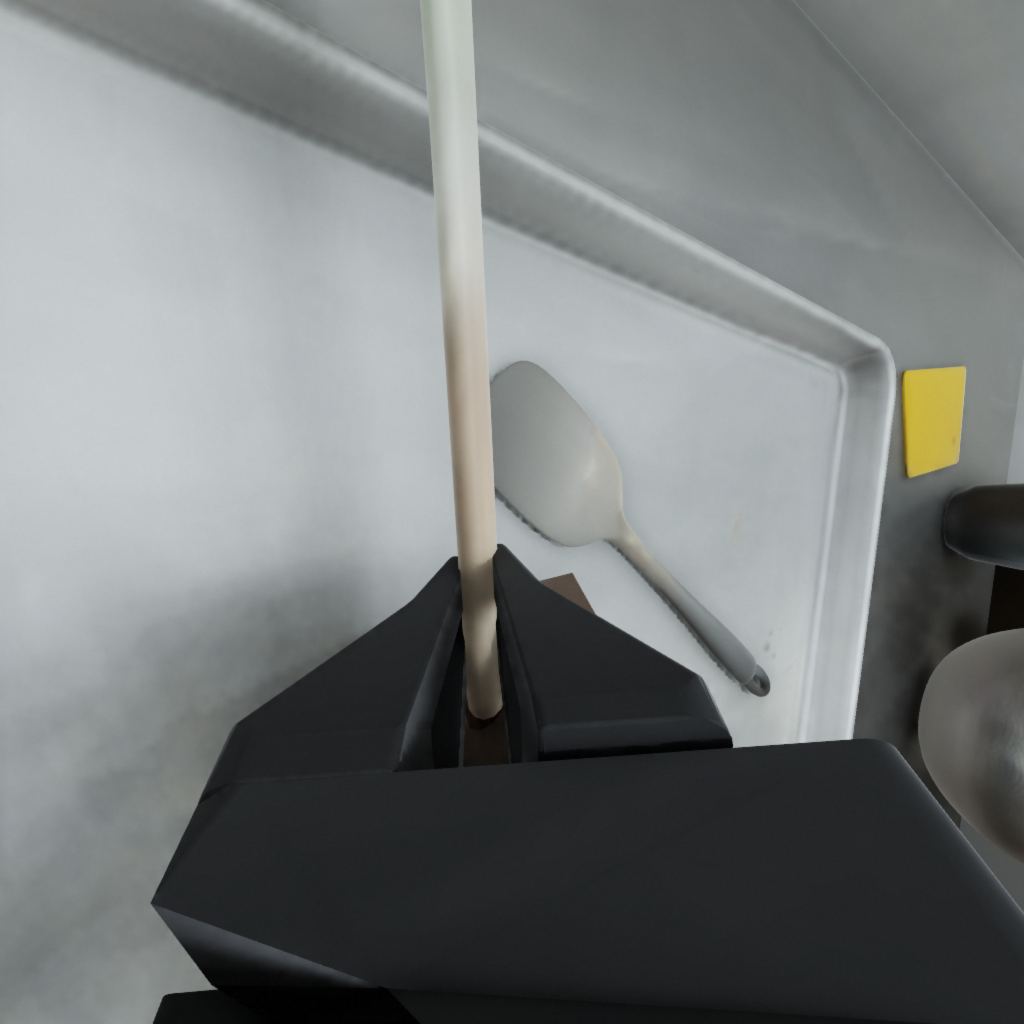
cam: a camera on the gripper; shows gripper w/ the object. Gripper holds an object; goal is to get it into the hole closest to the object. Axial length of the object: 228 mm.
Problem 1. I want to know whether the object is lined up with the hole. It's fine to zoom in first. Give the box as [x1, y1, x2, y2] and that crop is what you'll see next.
[250, 390, 770, 910]
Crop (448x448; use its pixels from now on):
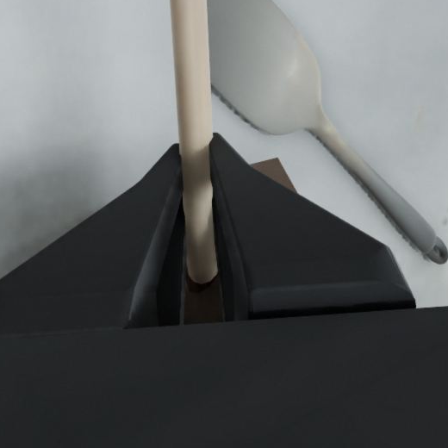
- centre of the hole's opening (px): (202, 263)
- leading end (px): (203, 269)
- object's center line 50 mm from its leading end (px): (193, 100)
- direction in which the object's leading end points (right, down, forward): [0.04, 0.97, 0.25]
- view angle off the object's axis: 55.9 degrees
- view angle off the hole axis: 57.8 degrees
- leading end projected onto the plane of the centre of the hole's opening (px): (204, 272)
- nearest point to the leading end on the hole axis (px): (201, 260)
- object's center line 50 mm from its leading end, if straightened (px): (157, 105)

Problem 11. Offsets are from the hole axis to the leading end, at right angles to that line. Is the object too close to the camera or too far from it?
Too close

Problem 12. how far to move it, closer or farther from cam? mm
farther, 5 mm

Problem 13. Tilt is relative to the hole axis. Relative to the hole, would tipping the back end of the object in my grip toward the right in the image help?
No

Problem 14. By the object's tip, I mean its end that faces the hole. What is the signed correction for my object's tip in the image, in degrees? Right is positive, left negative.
10.9°
